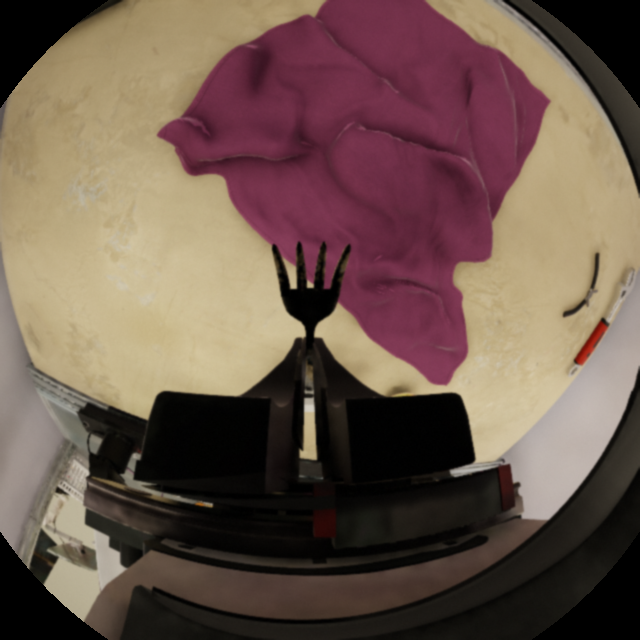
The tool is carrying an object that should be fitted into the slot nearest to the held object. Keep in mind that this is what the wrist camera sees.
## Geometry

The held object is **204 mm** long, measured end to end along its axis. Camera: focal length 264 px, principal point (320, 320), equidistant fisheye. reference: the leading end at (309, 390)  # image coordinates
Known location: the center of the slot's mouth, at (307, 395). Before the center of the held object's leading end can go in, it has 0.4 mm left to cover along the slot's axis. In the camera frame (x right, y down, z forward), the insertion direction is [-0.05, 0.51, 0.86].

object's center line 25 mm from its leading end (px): (309, 385)
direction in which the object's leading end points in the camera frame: [-0.04, 0.46, 0.89]
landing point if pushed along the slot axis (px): (309, 390)

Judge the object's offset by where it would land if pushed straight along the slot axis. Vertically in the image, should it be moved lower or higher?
Lower

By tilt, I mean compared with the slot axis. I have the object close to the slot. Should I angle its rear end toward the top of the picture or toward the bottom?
Top
